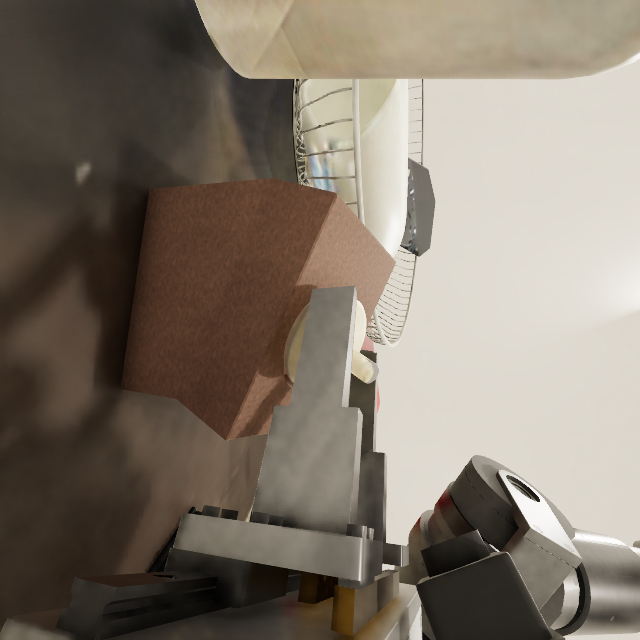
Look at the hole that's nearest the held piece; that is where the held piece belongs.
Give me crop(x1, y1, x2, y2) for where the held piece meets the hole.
crop(180, 180, 430, 430)
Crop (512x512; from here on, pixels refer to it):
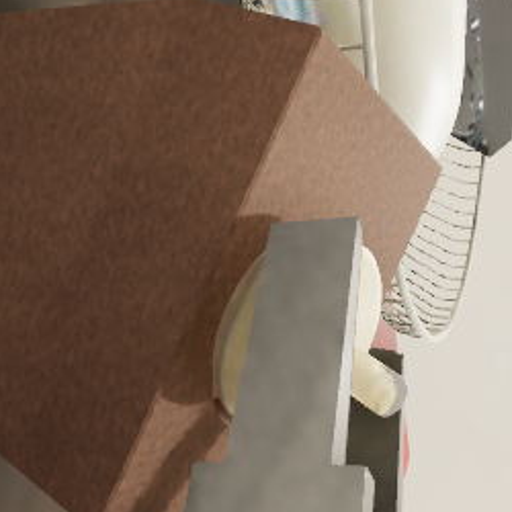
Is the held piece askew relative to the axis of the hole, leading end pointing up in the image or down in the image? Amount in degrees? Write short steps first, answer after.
Leading end at [279, 322]
20 mm back along its center line: [361, 363]
If it were straight, that would be at [361, 365]
The difference has a component of 1.8 px up in the image
At about 5.33 px/mm, that's 1.8 / 5.33 = 0.3 mm
Its rear end leans asin(0.3 / 20) = 1° that way, so its leading end points down in the image
Final answer: down, 1 degree
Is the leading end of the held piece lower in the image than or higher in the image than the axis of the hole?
higher
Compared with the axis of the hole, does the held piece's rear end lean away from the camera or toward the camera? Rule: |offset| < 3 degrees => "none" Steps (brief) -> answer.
Leading end at [279, 322]
20 mm back along its center line: [361, 363]
If it were straight, that would be at [361, 365]
The difference has a component of 0.6 px toward the camera
At about 2.02 px/mm, that's 0.6 / 2.02 = 0.3 mm
Its rear end leans asin(0.3 / 20) = 1° that way, so its leading end points away from the camera
Final answer: none
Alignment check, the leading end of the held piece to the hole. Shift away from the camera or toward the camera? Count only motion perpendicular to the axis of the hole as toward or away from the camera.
away
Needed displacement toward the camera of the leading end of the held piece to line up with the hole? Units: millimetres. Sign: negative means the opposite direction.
-18.8
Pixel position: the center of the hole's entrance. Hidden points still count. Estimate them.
[275, 344]
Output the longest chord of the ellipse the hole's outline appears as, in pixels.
184 px
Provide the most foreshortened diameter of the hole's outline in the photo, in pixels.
88 px
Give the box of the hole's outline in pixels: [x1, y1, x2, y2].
[212, 259, 329, 426]
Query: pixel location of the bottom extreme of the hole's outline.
[232, 426]
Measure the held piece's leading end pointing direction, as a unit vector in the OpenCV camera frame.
[-0.78, -0.35, 0.51]
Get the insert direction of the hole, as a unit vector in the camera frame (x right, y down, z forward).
[-0.78, -0.37, 0.50]
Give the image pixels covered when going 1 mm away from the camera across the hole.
2.1
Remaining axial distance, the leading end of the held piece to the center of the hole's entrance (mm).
8.9 mm
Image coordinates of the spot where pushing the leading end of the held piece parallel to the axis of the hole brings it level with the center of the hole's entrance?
[246, 305]
